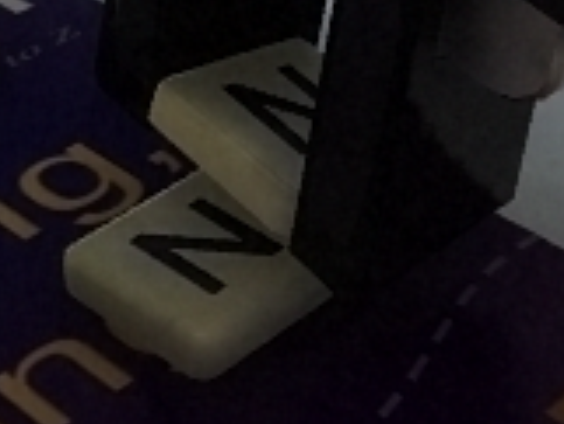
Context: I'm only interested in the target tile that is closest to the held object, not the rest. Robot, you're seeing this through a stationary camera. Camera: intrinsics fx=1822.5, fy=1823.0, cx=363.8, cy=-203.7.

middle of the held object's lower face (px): (284, 147)
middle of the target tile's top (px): (207, 243)
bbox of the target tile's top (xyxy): [53, 154, 360, 347]
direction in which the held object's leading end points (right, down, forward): [-0.27, 0.88, 0.40]
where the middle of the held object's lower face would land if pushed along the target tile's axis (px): (286, 196)

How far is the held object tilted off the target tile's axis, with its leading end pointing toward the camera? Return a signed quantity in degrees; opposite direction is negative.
-2

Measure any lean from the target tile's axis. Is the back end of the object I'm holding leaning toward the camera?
Yes.

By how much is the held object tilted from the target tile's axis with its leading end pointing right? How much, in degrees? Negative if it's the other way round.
-16

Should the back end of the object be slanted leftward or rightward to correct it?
It should be slanted leftward.

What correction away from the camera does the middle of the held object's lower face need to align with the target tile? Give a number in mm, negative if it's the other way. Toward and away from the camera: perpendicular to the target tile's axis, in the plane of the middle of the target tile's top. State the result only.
-6.4

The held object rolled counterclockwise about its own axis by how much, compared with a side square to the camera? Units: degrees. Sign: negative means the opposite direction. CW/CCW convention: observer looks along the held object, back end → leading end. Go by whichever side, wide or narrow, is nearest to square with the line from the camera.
-36
